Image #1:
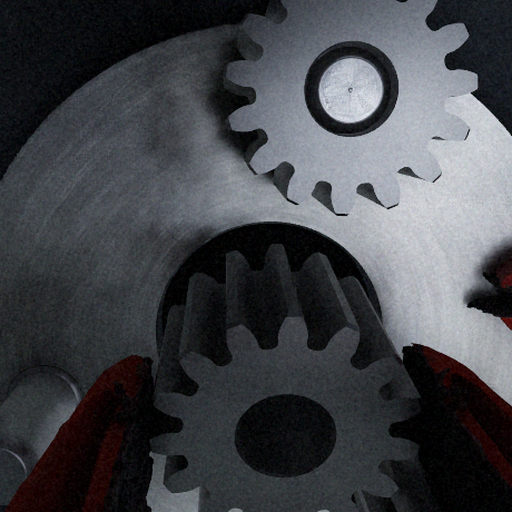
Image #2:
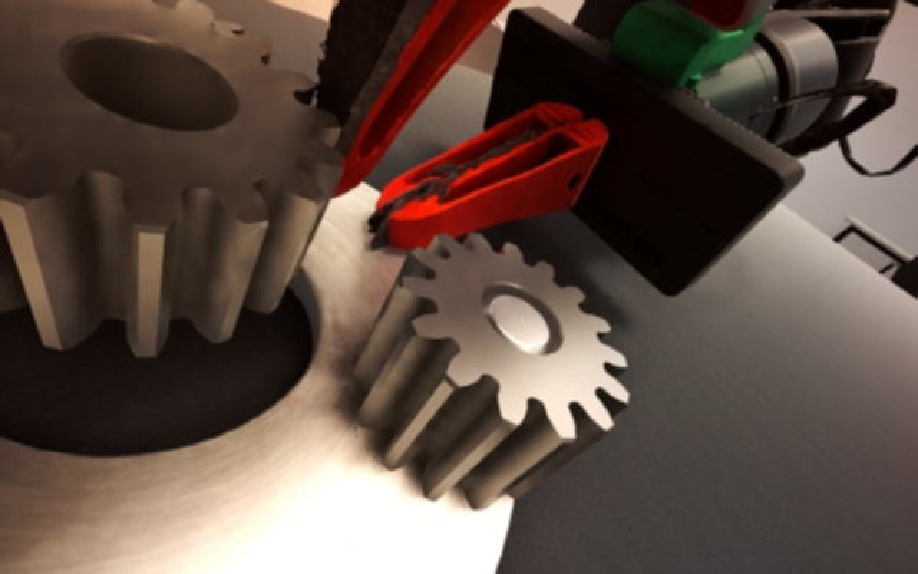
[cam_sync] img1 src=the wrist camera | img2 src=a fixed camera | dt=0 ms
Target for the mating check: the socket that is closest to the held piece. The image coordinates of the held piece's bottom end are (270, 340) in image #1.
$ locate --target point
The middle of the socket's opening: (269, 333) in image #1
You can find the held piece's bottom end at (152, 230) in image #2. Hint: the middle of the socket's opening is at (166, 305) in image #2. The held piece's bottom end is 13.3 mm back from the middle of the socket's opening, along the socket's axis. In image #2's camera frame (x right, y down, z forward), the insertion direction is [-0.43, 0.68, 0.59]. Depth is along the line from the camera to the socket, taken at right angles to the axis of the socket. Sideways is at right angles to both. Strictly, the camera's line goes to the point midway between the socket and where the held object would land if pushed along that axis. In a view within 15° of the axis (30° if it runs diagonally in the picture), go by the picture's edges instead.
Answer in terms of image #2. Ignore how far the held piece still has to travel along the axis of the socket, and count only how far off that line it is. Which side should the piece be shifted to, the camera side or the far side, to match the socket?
The camera side, 3.7 mm.
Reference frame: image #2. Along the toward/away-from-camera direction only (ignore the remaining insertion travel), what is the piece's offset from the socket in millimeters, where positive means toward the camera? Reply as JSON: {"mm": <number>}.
{"mm": -3.7}
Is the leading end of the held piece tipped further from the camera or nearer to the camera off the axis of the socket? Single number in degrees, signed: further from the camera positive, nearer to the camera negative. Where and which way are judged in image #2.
9.7
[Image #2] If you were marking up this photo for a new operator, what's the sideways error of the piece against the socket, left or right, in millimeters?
Left, 1.6 mm
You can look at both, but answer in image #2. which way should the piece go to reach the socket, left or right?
right
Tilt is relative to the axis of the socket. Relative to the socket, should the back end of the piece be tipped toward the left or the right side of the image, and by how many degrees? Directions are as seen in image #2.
Toward the left side, 2.2 degrees
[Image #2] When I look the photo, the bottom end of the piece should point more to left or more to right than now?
right
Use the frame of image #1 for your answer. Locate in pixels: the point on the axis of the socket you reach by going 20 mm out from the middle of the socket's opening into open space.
(278, 375)
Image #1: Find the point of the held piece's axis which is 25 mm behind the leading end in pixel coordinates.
(285, 434)
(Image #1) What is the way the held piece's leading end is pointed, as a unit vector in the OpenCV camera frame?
[0.00, -0.29, 0.96]
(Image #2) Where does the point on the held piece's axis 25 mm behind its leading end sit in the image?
(158, 85)
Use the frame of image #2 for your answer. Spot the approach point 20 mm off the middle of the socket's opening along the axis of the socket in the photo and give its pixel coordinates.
(166, 211)
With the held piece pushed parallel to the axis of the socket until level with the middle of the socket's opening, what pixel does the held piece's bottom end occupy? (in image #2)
(154, 289)
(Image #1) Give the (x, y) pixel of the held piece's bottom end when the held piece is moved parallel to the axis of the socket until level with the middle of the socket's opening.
(265, 316)
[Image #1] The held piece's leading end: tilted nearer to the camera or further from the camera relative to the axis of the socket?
nearer
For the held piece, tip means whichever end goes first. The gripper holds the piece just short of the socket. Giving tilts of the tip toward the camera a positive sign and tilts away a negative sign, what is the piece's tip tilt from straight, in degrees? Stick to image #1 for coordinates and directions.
+9.7°
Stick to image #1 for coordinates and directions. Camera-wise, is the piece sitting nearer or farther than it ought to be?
nearer
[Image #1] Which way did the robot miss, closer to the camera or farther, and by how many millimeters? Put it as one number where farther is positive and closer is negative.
-4.1 mm
